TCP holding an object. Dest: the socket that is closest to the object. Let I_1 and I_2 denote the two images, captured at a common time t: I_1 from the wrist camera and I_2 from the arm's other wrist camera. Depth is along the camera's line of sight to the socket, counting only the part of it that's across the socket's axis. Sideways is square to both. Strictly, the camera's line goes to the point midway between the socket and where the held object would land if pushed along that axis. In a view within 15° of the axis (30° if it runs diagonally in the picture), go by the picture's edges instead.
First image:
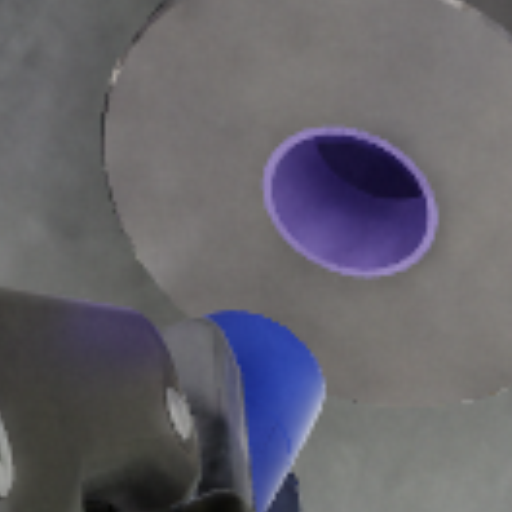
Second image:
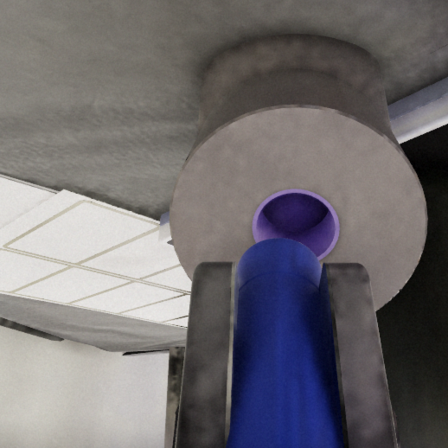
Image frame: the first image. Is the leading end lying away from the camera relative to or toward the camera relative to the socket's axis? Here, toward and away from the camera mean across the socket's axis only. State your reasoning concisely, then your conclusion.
The first image: leading end at (251, 371), socket at (348, 203)
The second image: leading end at (279, 274), socket at (295, 228)
Let g be the gap along the axis, d the offset away from the first image's camera, and s the offset to the right in the first image
s ≈ -0.9 mm
In the first image it looks 21.3 mm out along the axis: 0.64 g + 0.77 d = 21.3
In the second image it looks 9.0 mm out along the axis: 0.5 g - 0.62 d + 0.61 s = 9.0
Solving: g = 26.3 mm, d = 5.8 mm
Final answer: away

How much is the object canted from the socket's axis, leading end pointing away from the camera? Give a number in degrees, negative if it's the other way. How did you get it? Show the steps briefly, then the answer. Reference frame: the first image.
If it were straight, the object would be seen about 46° from end-on
It's seen about 45° from end-on
Its back end leans 46 - 45 = 1° toward the camera, so its leading end points away from the camera
Final answer: 1

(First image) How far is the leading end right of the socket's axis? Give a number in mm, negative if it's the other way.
-0.9

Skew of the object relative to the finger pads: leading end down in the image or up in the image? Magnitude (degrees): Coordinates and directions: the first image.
Can't tell exactly from this view: probably between 48° up and 12° down. A closer look or another angle would help.

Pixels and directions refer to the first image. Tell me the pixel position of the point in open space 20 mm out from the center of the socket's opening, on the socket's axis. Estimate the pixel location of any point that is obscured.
(295, 306)

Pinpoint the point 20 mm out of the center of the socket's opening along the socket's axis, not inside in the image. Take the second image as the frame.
(296, 276)

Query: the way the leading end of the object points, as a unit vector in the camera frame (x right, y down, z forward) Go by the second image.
[0.06, -0.30, 0.95]

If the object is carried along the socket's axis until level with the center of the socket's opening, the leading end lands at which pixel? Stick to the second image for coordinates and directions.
(281, 211)

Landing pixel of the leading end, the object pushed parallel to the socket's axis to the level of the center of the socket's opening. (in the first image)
(325, 233)
